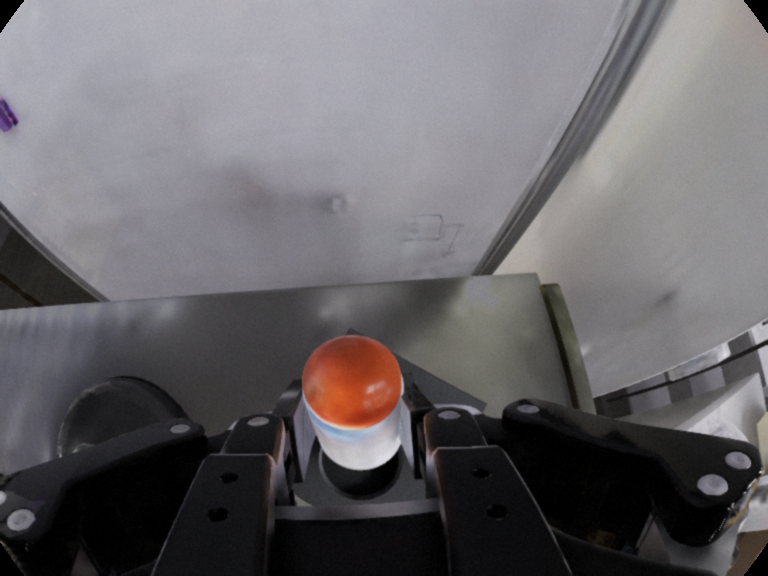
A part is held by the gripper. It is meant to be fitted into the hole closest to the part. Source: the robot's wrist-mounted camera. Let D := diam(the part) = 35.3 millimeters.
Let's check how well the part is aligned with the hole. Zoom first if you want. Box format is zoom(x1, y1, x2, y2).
zoom(220, 320, 450, 550)
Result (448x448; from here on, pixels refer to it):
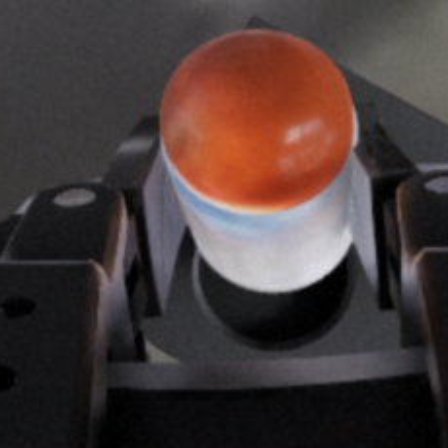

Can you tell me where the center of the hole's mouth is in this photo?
(274, 274)

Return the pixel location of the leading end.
(273, 216)

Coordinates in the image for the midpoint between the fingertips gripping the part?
(266, 162)

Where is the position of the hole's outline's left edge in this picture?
(192, 270)

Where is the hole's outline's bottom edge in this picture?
(273, 351)

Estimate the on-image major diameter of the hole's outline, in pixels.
163

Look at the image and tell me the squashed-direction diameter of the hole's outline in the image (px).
154

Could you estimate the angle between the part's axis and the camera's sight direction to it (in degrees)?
18

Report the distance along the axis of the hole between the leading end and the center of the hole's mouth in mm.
Hard to tell when looking along the axis: probably 0 to 16 mm. A side view would settle it.

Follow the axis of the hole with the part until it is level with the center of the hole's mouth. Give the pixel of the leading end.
(273, 217)

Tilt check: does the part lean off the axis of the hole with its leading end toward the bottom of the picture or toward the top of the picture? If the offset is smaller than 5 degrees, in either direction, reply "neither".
down

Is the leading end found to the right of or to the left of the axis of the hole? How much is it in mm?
0.3 mm left

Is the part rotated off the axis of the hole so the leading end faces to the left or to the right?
right

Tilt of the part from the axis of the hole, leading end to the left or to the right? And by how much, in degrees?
4 degrees right

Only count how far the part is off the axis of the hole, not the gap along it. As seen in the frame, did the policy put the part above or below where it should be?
Above

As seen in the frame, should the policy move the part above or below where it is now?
Below
